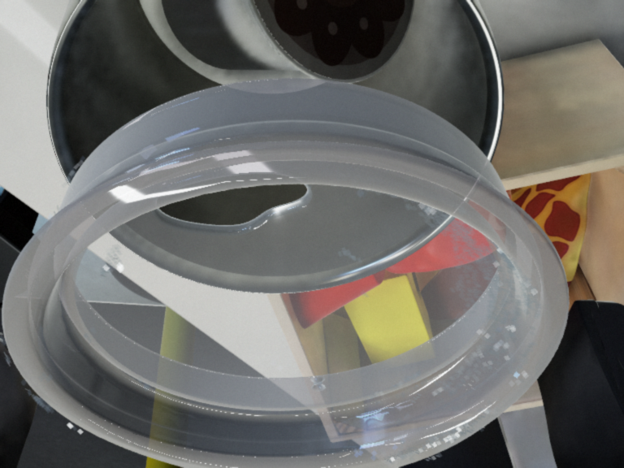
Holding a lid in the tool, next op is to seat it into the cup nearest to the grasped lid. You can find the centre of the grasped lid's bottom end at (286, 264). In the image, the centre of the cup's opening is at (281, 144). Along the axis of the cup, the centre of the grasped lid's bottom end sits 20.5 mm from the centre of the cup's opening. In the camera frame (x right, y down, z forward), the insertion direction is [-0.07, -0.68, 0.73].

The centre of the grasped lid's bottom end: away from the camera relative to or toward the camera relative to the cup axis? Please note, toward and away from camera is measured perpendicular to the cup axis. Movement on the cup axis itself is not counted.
away
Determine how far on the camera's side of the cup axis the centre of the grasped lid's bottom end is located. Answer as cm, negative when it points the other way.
-0.91
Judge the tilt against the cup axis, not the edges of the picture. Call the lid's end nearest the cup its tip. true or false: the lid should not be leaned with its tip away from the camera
false
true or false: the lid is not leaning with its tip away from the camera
true
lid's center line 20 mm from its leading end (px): (289, 373)
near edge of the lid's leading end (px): (274, 72)
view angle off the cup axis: 35°
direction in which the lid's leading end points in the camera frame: [-0.05, -0.73, 0.68]
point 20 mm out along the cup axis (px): (285, 220)
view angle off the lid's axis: 50°
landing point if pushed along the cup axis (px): (281, 185)
